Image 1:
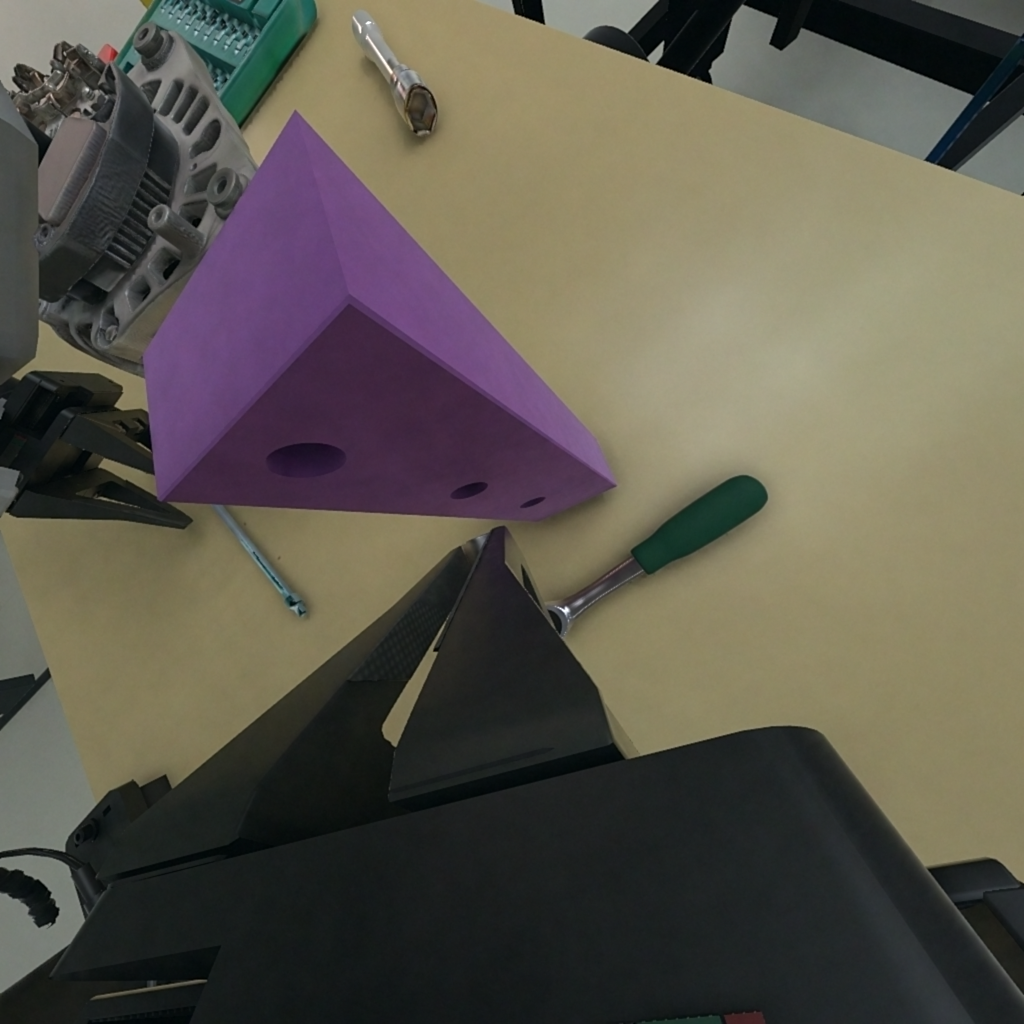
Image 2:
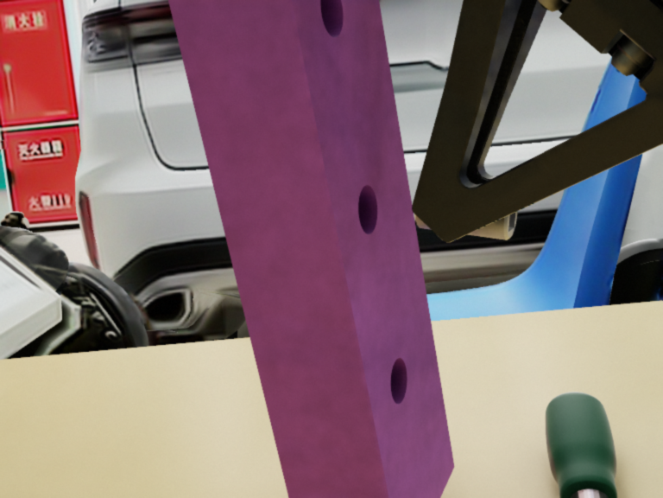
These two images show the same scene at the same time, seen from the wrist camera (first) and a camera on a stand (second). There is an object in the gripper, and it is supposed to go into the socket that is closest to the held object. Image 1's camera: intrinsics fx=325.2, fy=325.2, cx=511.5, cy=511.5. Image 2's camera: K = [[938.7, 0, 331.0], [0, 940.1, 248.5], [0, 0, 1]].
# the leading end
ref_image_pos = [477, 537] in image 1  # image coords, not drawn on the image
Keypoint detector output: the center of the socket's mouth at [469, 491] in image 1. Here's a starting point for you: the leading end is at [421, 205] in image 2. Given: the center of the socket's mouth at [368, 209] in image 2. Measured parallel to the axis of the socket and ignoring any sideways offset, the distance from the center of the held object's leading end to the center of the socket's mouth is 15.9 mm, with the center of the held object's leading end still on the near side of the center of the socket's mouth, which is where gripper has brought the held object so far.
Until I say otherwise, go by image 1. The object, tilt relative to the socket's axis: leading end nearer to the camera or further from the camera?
nearer
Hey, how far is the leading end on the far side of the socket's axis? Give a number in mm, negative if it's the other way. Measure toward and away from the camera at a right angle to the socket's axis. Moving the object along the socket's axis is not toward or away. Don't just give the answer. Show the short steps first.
Image 1: leading end at [477, 537], socket at [469, 491]
Image 2: leading end at [421, 205], socket at [368, 209]
Let g be the gap along the axis, d the offset away from image 1's camera, and s the offset to the right in image 1
s ≈ -2.3 mm
In image 1 it looks 15.0 mm out along the axis: 0.95 g + 0.32 d = 15.0
In image 2 it looks -0.7 mm across the axis (down is positive): 0.98 d + 0.17 s = -0.7
Solving: g = 15.9 mm, d = -0.3 mm
Final answer: -0.3
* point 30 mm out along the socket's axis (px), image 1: [498, 576]
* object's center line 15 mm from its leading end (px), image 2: [477, 212]
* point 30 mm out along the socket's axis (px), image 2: [476, 206]
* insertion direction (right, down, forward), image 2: [-0.91, 0.01, 0.42]
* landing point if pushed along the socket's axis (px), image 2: [364, 207]
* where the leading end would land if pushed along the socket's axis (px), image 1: [462, 492]
